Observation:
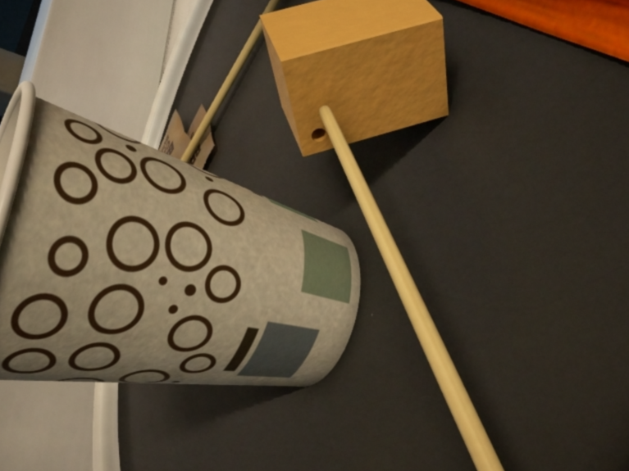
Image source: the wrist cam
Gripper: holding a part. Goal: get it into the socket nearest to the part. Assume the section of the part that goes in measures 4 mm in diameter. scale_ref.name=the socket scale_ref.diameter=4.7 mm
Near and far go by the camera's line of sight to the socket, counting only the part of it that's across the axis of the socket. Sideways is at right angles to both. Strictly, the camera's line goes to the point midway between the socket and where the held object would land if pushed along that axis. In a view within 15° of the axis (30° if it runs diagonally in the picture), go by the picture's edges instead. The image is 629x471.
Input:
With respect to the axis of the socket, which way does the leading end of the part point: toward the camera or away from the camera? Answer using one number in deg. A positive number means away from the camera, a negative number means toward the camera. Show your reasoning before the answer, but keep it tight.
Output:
If it were straight, the part would be seen about 32° from end-on
It's seen about 42° from end-on
Its tail end leans 42 - 32 = 10° away from the camera, so its leading end points toward the camera
So: -10

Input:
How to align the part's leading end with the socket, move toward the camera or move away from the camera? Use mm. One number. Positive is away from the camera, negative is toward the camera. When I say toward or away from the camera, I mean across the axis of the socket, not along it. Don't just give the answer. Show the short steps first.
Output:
Leading end at (323, 108), socket at (319, 135)
Gap along the axis ≈ 1.8 mm
Pushed straight in, it lands at (322, 105)
Its miss has a component of 25.1 px toward the camera
Scale that way ≈ 2.82 px/mm
Offset = 25.1 / 2.82 = 8.9 mm
So: 8.9

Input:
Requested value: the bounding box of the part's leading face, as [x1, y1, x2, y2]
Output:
[317, 103, 329, 113]

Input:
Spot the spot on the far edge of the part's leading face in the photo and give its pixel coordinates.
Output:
(325, 112)

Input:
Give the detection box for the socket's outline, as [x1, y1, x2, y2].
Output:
[311, 128, 326, 141]

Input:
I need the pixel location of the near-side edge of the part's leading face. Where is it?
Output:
(321, 104)

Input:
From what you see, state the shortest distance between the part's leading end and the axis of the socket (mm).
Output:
10.1 mm
